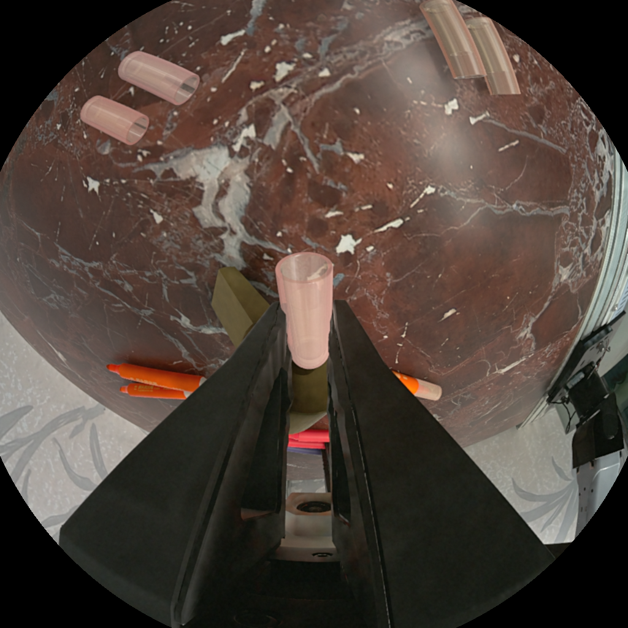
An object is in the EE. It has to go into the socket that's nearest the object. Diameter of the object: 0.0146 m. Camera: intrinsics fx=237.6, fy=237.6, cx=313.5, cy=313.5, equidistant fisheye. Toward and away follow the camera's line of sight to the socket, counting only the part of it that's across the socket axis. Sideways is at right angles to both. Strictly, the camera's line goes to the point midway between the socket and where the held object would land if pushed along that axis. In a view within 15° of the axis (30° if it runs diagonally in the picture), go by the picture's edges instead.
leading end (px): (309,351)
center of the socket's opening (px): (299,358)
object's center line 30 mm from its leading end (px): (305,284)
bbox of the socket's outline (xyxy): [281, 342, 316, 375]
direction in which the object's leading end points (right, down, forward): [0.03, 0.70, 0.71]
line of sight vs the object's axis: 36°
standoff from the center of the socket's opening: 9.5 mm
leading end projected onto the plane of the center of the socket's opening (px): (299,365)
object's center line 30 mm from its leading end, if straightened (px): (354,289)
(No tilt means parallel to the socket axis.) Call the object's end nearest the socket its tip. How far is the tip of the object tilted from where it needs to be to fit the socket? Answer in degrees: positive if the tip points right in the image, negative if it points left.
+22°
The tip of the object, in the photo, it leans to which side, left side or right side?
right
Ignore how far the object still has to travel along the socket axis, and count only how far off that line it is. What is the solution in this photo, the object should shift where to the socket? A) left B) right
A
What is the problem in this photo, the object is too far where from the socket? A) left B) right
B
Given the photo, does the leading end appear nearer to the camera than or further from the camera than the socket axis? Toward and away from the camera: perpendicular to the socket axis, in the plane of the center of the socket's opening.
nearer
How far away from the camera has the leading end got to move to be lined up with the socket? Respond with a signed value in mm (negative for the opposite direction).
3.0
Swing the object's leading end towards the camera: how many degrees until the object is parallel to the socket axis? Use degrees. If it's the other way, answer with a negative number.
15
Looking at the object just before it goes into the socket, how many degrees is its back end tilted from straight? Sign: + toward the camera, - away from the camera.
+15°
